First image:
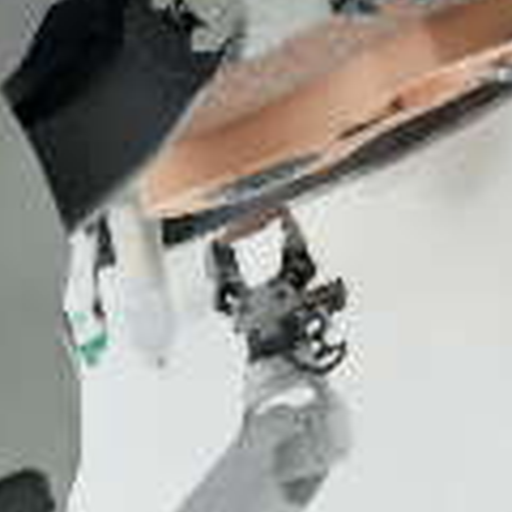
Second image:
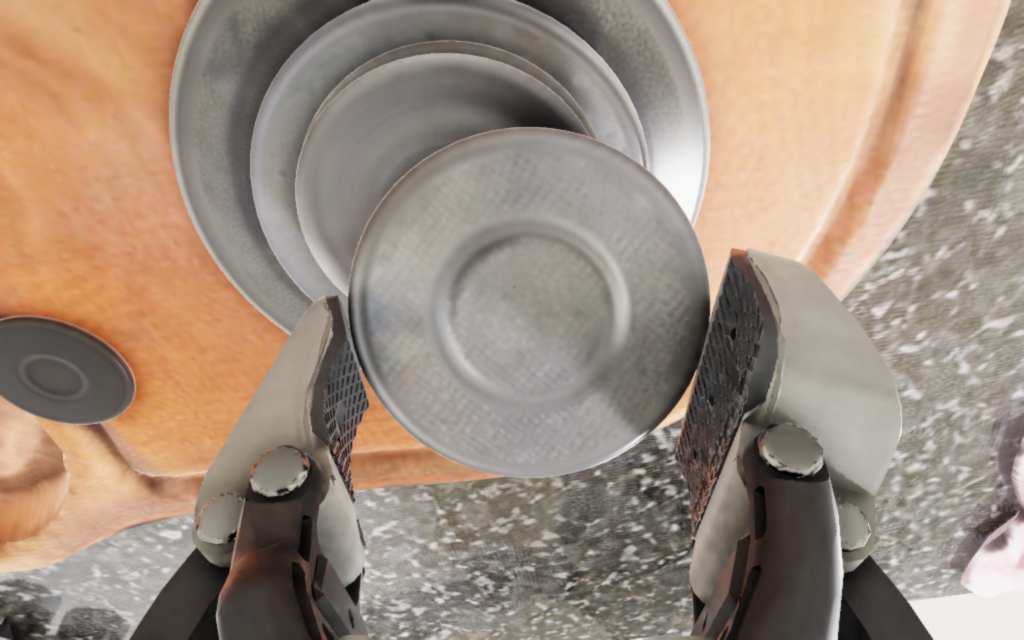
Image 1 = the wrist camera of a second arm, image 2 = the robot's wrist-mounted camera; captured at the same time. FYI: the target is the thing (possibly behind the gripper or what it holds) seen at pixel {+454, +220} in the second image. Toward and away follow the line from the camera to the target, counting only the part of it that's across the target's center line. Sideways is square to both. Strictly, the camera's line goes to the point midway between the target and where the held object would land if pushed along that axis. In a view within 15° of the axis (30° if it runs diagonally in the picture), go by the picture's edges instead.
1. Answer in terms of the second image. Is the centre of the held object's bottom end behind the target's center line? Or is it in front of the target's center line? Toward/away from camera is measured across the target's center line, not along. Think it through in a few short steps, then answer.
The second image: leading end at x=527, y=314, target at x=454, y=220
The first image: leading end at x=251, y=223, target at x=261, y=191
Let g be the gap along the axis, d the offset away from the second image's camera, and s the offset to the right in the second image
s ≈ 16.1 mm
In the second image it looks 18.4 mm out along the axis: 0.48 g + 0.87 d - 0.1 s = 18.4
In the first image it looks 30.4 mm out along the axis: 0.99 g - 0.1 d + 0.03 s = 30.4
Solving: g = 30.8 mm, d = 6.0 mm
Answer: behind
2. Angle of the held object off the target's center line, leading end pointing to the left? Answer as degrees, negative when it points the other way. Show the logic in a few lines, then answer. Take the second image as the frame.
Leading end at x=527, y=314
10 mm back along its center line: x=527, y=327
If it were straight, that would be at x=530, y=344
The difference has a component of 3.7 px to the left
At about 5.05 px/mm, that's 3.7 / 5.05 = 0.7 mm
Its back end leans asin(0.7 / 10) = 4° that way, so its leading end points to the right
Answer: -4
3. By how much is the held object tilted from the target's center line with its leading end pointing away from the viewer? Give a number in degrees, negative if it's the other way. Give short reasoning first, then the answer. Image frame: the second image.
Leading end at x=527, y=314
10 mm back along its center line: x=527, y=327
If it were straight, that would be at x=530, y=344
The difference has a component of 14.6 px toward the viewer
At about 3.91 px/mm, that's 14.6 / 3.91 = 3.7 mm
Its back end leans asin(3.7 / 10) = 22° that way, so its leading end points away from the viewer
Answer: 22
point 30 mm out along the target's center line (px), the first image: x=267, y=217
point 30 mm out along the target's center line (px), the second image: x=449, y=291
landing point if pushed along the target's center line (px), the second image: x=519, y=239
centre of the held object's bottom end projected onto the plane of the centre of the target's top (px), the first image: x=245, y=197
